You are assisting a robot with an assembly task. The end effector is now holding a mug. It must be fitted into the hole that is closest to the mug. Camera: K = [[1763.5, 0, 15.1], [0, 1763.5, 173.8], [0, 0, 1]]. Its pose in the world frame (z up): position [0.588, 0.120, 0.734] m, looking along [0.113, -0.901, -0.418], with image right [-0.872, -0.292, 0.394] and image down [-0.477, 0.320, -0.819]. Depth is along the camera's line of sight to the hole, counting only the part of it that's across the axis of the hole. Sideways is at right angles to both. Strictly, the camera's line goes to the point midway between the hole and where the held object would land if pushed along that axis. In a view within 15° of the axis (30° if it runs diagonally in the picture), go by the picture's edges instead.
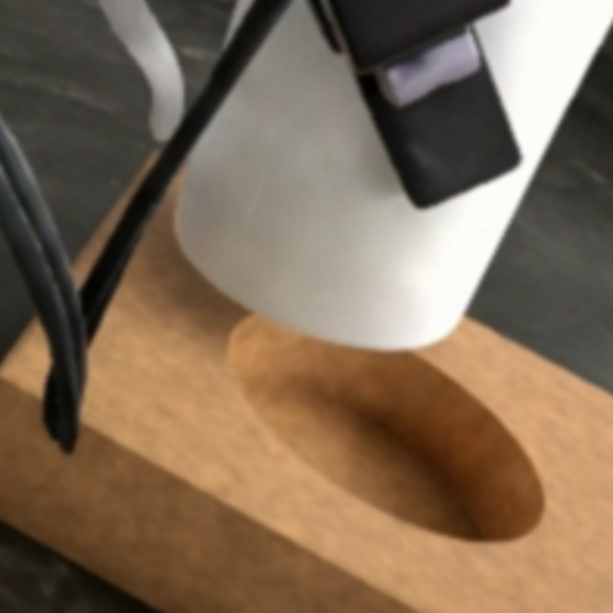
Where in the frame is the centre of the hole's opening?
(386, 418)
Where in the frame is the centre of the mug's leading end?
(313, 268)
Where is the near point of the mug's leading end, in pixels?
(273, 326)
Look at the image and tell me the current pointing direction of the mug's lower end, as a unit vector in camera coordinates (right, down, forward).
[-0.25, 0.86, 0.44]
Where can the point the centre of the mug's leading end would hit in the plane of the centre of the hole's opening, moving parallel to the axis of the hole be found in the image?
(291, 306)
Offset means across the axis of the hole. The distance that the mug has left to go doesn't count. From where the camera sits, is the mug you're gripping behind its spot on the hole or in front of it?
Behind
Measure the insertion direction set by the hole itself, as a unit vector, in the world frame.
[0.00, 0.00, -1.00]
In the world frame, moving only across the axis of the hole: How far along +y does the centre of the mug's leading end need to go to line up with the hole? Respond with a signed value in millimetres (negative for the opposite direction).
25.7
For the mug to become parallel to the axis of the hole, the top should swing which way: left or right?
Right
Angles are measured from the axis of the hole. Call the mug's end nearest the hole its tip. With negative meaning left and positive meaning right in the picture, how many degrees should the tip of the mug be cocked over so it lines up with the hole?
-8°
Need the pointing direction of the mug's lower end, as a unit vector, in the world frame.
[-0.14, -0.05, -0.99]
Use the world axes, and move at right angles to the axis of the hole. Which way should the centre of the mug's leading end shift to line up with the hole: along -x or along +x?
-x
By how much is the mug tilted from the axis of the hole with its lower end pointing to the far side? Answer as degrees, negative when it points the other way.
4
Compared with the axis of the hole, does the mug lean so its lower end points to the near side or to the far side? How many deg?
Far side, 4°
